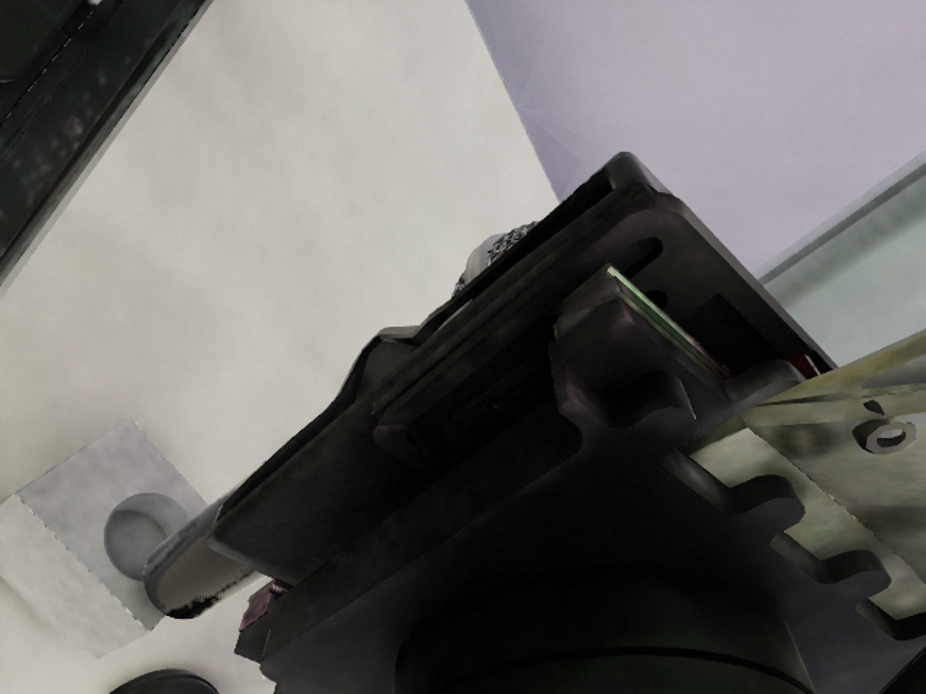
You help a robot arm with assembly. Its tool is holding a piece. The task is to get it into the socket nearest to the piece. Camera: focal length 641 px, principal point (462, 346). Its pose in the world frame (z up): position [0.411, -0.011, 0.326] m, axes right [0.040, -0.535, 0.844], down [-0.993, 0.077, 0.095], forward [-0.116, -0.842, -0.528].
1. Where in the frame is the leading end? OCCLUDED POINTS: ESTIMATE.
(184, 577)
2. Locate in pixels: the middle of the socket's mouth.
(151, 536)
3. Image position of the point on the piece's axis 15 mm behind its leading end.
(200, 566)
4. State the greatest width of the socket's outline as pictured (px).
91
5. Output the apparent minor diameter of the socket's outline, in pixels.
89
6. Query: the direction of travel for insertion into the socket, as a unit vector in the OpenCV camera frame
[-0.73, 0.47, 0.50]
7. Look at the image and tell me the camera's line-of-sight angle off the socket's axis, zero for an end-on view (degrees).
30
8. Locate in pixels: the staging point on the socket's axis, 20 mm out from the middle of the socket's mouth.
(174, 520)
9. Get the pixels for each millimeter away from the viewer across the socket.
2.3
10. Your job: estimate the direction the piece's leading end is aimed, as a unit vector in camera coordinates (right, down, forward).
[-0.67, 0.50, 0.55]
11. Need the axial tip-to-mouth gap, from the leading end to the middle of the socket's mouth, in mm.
4.6
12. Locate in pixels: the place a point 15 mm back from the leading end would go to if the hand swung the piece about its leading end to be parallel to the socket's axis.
(202, 567)
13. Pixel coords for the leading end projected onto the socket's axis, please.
(156, 532)
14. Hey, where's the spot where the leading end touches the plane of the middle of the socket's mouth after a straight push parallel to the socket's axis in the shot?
(179, 580)
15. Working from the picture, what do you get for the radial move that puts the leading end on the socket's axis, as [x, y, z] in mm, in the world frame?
[18.6, 4.9, -12.3]
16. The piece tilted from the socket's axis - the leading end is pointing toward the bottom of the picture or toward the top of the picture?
Down
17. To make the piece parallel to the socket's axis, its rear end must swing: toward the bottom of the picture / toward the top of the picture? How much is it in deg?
3° down
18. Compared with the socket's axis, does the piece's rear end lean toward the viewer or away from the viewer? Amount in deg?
3° toward
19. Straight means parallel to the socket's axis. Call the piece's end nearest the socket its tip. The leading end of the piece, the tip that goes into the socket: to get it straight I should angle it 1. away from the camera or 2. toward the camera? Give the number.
2
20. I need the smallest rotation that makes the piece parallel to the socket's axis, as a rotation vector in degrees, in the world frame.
[3, -3, -2]
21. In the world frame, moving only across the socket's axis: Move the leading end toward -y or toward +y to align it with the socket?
+y
